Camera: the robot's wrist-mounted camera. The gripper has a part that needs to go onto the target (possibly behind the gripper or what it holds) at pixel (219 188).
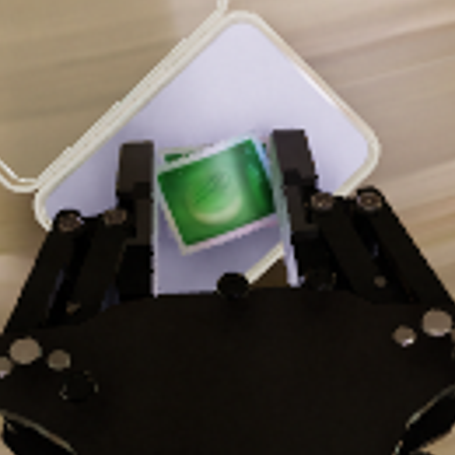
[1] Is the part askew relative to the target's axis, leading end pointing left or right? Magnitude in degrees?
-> Can't tell exactly from this view: probably between 26 degrees left and 4 degrees right. A closer look or another angle would help.
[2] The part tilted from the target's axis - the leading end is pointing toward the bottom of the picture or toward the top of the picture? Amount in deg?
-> Hard to tell from this view: somewhere between 24 degrees up and 7 degrees down. I'd look again from closer, or from another side.
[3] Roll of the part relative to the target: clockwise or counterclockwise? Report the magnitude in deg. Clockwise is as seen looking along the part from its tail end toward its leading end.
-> Counterclockwise, 15 degrees
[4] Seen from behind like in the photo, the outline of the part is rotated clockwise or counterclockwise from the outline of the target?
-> counterclockwise
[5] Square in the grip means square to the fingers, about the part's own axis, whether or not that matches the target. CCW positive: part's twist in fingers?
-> +18°
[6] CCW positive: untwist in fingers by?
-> -18°
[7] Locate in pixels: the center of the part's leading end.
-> [218, 192]
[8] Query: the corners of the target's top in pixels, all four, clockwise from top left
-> [156, 148], [271, 135], [281, 225], [167, 238]
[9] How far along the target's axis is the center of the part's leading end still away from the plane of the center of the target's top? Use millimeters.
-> Hard to tell from nearly end-on: roughly 0 to 14 mm. A side view would help.
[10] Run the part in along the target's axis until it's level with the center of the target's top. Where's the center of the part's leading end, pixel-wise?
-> [217, 188]
